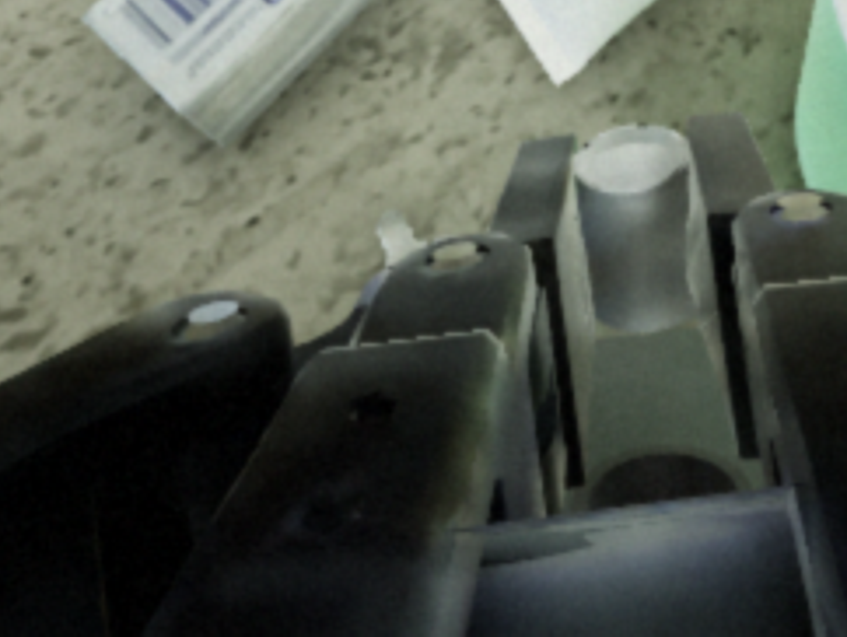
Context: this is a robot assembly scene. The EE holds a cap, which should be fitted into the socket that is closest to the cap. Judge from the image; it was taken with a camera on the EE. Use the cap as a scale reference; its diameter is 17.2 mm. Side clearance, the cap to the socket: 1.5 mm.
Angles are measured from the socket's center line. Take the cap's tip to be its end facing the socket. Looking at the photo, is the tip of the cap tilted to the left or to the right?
To the right.
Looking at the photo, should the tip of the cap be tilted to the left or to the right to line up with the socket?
To the left.
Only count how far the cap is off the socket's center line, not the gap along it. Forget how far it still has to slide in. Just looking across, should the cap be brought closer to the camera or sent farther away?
farther away
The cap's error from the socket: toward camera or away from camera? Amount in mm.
Toward camera, 12.9 mm.
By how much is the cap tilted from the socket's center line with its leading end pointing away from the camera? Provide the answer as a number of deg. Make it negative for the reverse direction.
15
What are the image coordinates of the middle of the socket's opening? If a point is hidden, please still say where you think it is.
(662, 498)
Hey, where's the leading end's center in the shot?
(651, 284)
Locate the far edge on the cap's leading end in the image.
(647, 239)
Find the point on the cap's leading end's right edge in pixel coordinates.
(722, 275)
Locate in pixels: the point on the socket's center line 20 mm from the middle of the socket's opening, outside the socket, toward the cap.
(653, 344)
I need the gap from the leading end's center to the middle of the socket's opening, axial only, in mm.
33.2 mm
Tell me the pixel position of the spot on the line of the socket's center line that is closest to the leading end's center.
(646, 244)
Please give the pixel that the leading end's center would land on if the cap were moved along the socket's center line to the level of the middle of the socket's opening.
(670, 566)
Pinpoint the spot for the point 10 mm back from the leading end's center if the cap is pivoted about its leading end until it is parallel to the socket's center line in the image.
(646, 201)
